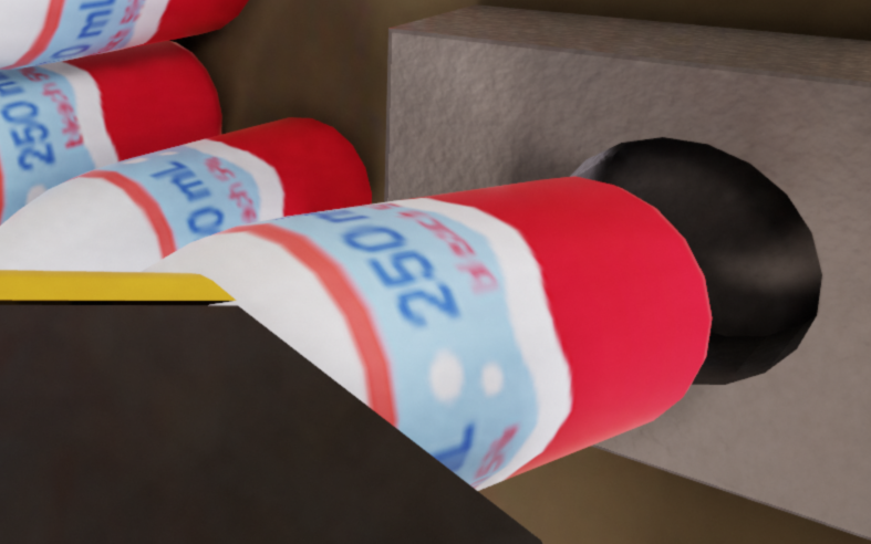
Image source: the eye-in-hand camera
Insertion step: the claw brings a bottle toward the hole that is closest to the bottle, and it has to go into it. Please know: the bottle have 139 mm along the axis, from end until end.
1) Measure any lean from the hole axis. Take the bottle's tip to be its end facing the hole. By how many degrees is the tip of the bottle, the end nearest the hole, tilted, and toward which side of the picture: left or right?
11° to the right
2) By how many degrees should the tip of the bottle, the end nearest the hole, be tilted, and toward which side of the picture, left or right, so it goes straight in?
11° to the left
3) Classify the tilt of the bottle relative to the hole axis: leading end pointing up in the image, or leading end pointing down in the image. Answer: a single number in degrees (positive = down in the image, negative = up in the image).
6
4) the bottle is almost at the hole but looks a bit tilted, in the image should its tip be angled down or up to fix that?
its tip should be angled up.
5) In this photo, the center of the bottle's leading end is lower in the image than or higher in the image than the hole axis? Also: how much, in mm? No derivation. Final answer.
7.3 mm lower
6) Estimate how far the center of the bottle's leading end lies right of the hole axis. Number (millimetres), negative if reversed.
-10.4
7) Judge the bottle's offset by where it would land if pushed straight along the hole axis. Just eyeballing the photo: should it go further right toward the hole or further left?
It should go further right.
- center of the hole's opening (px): (672, 262)
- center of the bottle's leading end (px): (593, 298)
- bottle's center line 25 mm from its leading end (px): (510, 319)
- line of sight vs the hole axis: 26 deg
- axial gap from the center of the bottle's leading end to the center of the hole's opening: 8.3 mm
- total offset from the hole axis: 12.7 mm
